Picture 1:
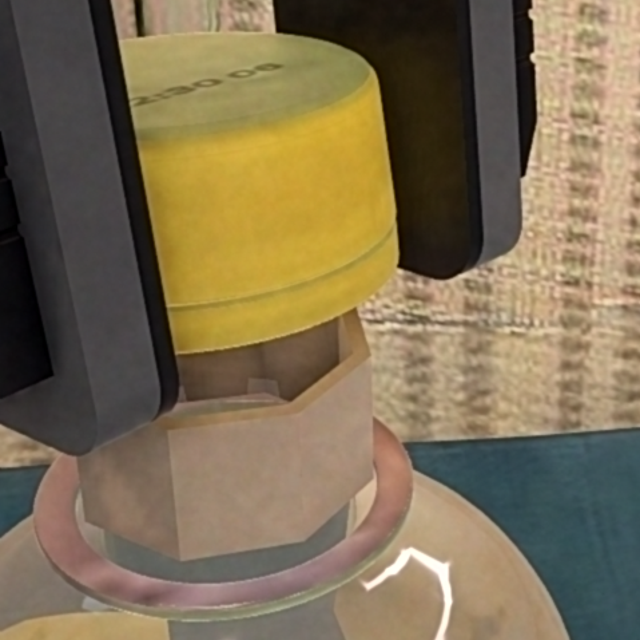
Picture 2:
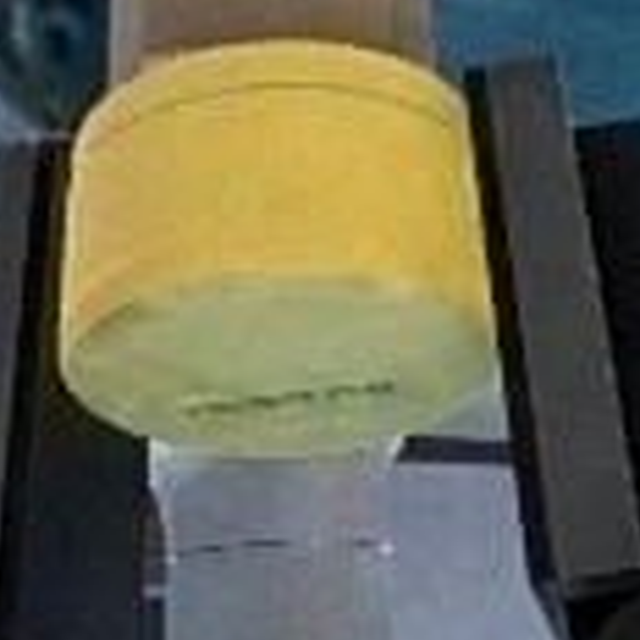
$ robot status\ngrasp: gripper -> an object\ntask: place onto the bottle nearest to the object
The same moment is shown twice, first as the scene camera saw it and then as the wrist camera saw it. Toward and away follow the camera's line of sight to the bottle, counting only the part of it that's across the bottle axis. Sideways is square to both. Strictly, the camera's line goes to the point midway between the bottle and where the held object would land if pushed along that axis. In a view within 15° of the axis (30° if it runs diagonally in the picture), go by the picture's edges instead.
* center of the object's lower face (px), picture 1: (212, 275)
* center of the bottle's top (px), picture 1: (219, 340)
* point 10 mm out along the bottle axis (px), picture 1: (211, 238)
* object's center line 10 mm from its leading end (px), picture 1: (193, 162)
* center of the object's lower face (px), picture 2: (282, 158)
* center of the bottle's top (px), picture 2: (273, 103)
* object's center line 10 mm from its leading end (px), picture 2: (284, 281)
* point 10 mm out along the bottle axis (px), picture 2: (275, 228)
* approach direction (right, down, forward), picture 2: [-0.06, -0.89, 0.46]
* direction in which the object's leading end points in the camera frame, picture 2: [-0.06, -0.79, 0.61]
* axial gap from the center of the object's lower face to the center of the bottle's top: 5.2 mm
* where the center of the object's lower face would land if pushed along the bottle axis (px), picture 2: (280, 93)
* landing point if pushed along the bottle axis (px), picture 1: (216, 328)

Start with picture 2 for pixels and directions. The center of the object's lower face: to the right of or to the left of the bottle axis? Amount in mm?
right, 0.6 mm

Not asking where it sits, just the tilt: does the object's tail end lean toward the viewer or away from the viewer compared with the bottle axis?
toward

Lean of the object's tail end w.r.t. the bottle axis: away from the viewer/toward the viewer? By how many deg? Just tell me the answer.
toward, 10°

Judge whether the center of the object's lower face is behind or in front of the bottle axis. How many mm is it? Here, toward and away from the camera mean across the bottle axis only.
in front, 1.8 mm

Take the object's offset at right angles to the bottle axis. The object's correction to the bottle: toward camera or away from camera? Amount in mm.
Away from camera, 1.8 mm.

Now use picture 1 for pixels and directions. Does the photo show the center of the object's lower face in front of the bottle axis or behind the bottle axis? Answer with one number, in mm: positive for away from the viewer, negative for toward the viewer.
1.9

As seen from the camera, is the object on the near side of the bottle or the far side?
far

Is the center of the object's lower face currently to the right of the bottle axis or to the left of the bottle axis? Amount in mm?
left, 0.2 mm
